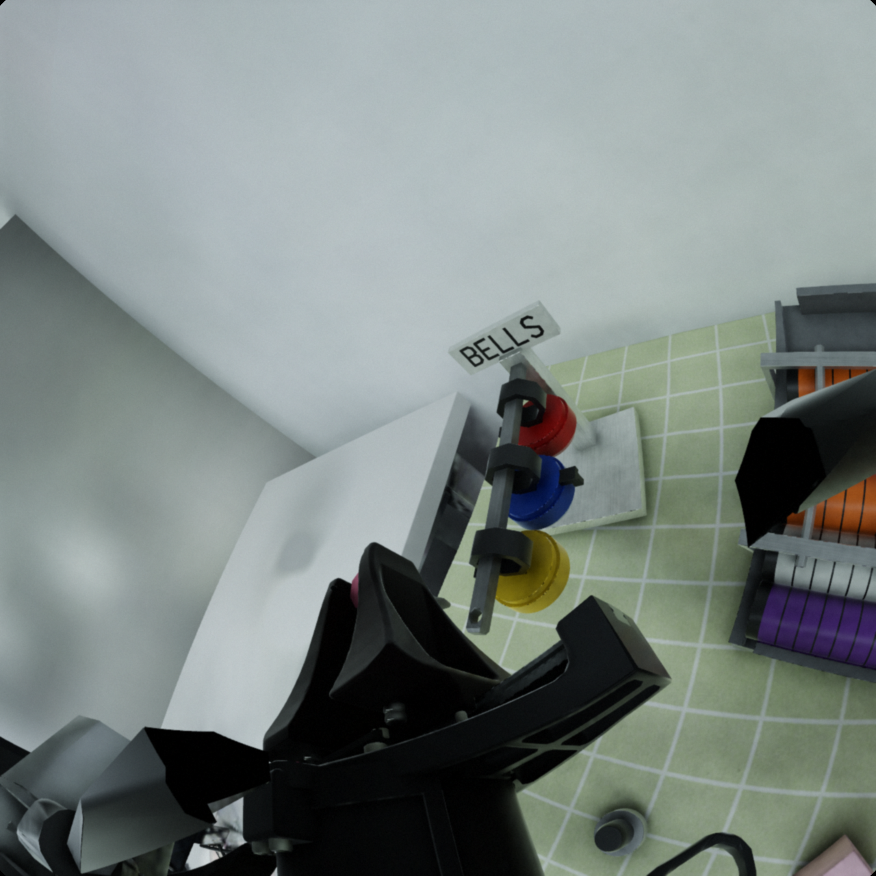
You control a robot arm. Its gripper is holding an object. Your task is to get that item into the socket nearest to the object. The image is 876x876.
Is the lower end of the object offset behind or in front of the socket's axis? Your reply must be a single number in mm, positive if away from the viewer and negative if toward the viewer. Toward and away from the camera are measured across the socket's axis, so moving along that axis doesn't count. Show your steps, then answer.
Leading end at (449, 605), socket at (475, 615)
Gap along the axis ≈ 15.8 mm
Pushed straight in, it lands at (471, 615)
Its miss has a component of 3.9 px away from the viewer
Scale that way ≈ 1.59 px/mm
Offset = 3.9 / 1.59 = 2.5 mm
Answer: +2.5
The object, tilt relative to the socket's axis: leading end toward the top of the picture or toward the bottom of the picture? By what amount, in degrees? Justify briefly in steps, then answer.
Leading end at (449, 605)
10 mm back along its center line: (433, 602)
If it were straight, that would be at (434, 597)
The difference has a component of 4.5 px toward the bottom of the picture
At about 2.31 px/mm, that's 4.5 / 2.31 = 1.9 mm
Its tail end leans asin(1.9 / 10) = 11° that way, so its leading end points toward the top of the picture
Answer: 11° up
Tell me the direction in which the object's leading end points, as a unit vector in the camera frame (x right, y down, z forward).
[0.68, 0.38, 0.63]
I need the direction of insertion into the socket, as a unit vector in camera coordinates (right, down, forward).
[0.66, 0.56, 0.51]
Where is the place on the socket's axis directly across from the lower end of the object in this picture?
(453, 605)
